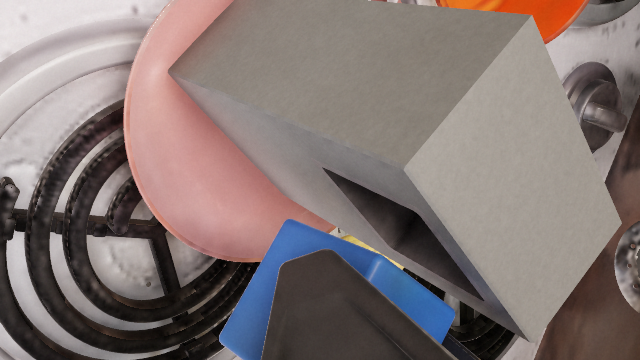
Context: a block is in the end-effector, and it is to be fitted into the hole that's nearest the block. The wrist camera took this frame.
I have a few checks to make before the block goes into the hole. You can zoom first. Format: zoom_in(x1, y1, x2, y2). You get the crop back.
zoom_in(250, 20, 590, 360)
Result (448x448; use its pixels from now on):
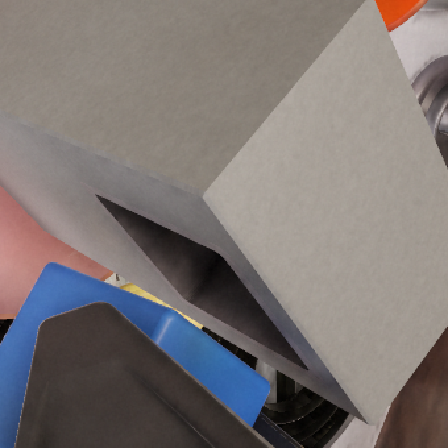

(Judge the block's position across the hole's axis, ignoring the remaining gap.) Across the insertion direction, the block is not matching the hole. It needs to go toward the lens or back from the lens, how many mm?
Back from the lens, 2.3 mm.

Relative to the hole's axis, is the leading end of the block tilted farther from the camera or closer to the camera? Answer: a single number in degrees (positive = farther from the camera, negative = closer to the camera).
-1.1

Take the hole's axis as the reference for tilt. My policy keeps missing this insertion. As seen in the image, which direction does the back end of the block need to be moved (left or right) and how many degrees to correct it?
Left, 11.1 degrees

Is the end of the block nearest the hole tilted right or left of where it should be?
left

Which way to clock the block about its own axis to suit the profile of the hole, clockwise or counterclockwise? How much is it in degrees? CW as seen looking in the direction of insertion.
Counterclockwise, 1.7 degrees
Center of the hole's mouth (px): [199, 280]
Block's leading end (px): [160, 320]
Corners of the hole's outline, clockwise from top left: [92, 192], [220, 254], [311, 373], [184, 299]
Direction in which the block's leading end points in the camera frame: [0.48, -0.85, 0.19]
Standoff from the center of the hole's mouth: 9.5 mm
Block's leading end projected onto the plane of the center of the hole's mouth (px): [197, 275]
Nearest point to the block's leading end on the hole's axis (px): [163, 325]
